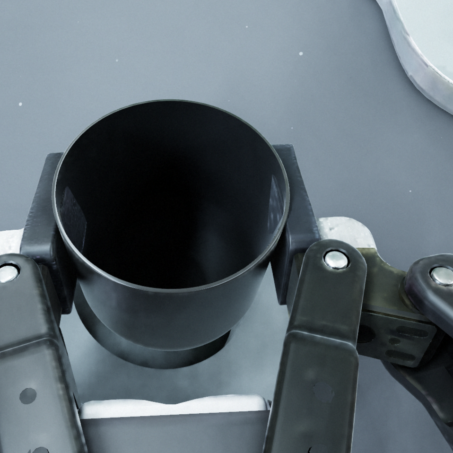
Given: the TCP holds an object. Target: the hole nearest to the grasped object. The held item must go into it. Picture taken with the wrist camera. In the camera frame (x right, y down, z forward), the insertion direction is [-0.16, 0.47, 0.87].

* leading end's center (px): (170, 285)
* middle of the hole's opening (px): (162, 279)
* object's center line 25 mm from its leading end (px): (170, 246)
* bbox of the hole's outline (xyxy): [71, 203, 248, 368]
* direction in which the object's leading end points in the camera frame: [-0.02, 0.50, 0.86]
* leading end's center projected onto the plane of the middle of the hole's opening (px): (168, 290)
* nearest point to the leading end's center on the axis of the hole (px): (164, 274)
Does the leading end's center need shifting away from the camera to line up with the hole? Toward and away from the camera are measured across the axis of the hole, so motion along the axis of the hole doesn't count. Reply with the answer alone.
yes
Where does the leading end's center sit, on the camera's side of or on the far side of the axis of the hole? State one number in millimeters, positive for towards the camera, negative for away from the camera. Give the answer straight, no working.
3.0
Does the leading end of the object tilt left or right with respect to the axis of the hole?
right
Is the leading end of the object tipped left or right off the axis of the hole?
right
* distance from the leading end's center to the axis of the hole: 4.3 mm
